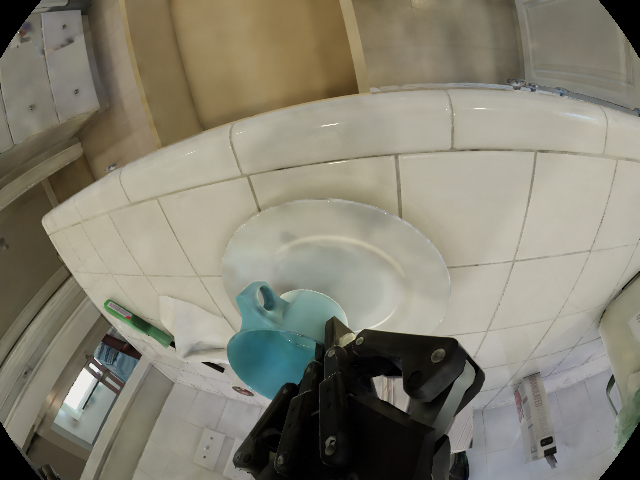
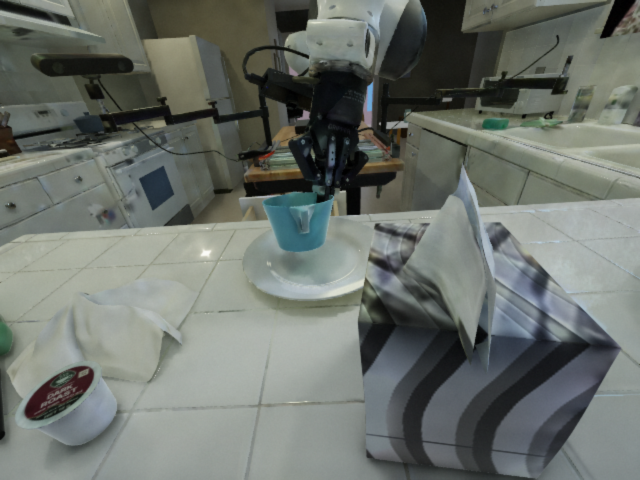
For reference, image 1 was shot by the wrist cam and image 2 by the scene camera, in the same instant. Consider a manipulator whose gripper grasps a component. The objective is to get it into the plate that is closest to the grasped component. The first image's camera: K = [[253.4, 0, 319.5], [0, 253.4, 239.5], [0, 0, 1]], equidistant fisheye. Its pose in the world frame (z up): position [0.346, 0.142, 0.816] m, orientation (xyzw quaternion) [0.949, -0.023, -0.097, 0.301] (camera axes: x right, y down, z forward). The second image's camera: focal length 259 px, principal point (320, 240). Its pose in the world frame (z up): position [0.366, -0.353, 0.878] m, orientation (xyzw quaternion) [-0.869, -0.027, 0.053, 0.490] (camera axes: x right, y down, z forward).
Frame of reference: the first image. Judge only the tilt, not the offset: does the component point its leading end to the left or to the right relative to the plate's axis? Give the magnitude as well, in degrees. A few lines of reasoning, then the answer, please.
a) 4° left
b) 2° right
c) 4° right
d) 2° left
Leading end at (310, 318)
50 mm back along its center line: (293, 360)
If it were straight, that would be at (297, 367)
The difference has a component of 4.6 px to the left
At about 1.31 px/mm, that's 4.6 / 1.31 = 3.5 mm
Its tail end leans asin(3.5 / 50) = 4° that way, so its leading end points to the right
Answer: c
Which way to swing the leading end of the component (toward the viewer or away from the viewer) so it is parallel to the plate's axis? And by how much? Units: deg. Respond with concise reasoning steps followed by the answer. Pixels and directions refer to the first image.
If it were straight, the component would be seen about 55° from end-on
It's seen about 44° from end-on
Its tail end leans 55 - 44 = 11° toward the viewer, so its leading end points away from the viewer
Answer: toward, 11°
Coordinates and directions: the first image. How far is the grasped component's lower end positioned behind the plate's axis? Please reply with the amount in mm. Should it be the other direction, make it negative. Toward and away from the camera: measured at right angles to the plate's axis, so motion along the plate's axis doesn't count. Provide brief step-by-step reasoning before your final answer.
The first image: leading end at (310, 318), plate at (330, 306)
The second image: leading end at (302, 243), plate at (314, 248)
Let g be the gap along the axis, d the offset away from the first image's camera, and s the offset to the right in the first image
s ≈ -15.2 mm
In the first image it looks 14.1 mm out along the axis: 0.78 g + 0.63 d + 0.03 s = 14.1
In the second image it looks 8.3 mm out along the axis: 0.84 g - 0.5 d - 0.21 s = 8.3
Solving: g = 11.4 mm, d = 9.0 mm
Answer: +9.0
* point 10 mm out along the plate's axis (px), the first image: (328, 315)
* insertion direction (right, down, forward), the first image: [0.17, -0.57, 0.80]
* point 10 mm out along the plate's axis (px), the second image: (314, 242)
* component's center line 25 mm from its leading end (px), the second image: (300, 227)
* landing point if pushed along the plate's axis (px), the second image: (302, 250)
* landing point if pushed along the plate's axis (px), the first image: (312, 309)
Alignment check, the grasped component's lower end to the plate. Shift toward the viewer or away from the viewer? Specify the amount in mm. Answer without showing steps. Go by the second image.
away, 1.9 mm
